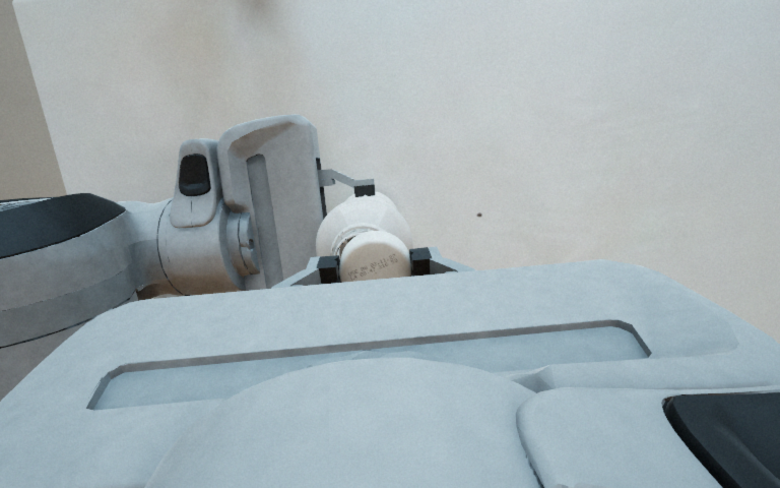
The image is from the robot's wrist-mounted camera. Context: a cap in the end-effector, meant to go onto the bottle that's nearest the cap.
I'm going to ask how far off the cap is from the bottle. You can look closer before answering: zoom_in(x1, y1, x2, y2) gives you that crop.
zoom_in(310, 190, 480, 360)
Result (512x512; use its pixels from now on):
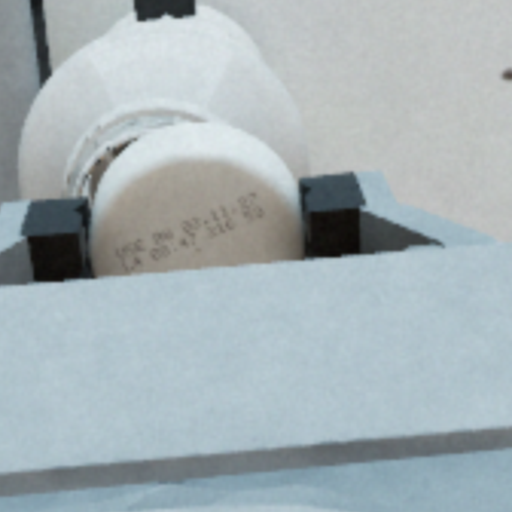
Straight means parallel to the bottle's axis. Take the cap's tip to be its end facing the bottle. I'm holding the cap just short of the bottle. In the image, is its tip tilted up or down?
Up
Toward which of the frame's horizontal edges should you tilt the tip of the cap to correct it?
Toward the bottom edge
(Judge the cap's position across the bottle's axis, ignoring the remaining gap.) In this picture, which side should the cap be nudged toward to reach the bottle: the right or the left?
It should be nudged toward the left.
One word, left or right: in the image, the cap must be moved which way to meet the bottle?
left
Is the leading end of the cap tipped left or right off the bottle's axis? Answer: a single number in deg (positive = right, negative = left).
-0.4
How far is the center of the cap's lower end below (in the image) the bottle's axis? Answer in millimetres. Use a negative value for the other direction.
-0.6
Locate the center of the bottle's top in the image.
x=157, y=216
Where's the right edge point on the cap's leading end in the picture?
x=302, y=219
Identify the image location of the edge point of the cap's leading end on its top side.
x=197, y=121
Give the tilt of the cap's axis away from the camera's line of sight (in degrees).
25.2
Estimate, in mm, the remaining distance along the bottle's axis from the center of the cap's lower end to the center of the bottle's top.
Unclear from nearly end-on: about 0 to 20 mm. A look from the side would settle it.
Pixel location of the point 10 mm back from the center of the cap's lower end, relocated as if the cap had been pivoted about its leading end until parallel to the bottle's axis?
x=197, y=235
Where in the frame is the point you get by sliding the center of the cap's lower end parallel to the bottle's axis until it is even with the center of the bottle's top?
x=197, y=212
